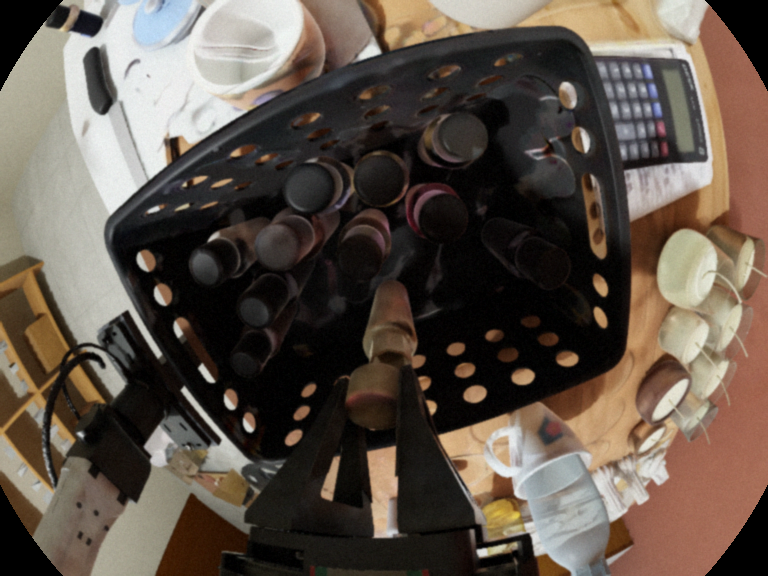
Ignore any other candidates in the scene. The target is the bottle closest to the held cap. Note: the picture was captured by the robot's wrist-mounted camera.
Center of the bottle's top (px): (390, 366)
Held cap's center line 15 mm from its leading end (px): (375, 405)
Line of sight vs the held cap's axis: 44 deg
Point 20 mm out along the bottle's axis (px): (390, 393)

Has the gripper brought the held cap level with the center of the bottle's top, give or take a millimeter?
No
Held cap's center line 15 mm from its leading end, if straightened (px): (377, 404)
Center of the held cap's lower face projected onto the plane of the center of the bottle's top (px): (379, 366)

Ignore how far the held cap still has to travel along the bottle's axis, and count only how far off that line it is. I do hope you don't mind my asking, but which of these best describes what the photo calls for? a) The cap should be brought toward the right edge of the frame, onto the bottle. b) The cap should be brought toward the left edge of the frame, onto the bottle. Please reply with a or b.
a

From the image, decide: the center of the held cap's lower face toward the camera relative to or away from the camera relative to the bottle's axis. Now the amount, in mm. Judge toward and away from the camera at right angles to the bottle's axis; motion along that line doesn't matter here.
Away, 0.1 mm
